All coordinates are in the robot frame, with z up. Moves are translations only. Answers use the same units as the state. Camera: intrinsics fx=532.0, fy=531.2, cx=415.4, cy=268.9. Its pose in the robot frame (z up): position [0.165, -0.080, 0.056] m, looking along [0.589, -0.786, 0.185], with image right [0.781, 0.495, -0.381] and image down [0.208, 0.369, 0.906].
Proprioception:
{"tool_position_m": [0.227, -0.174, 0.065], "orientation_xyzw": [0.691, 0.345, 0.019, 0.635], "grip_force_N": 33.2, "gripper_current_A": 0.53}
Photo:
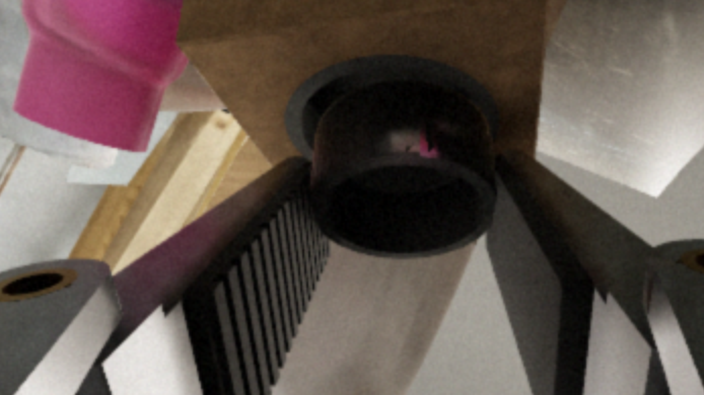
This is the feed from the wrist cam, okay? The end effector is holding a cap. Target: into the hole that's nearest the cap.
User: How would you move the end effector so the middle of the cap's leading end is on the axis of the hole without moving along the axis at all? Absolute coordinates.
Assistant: [0.226, -0.176, 0.067]
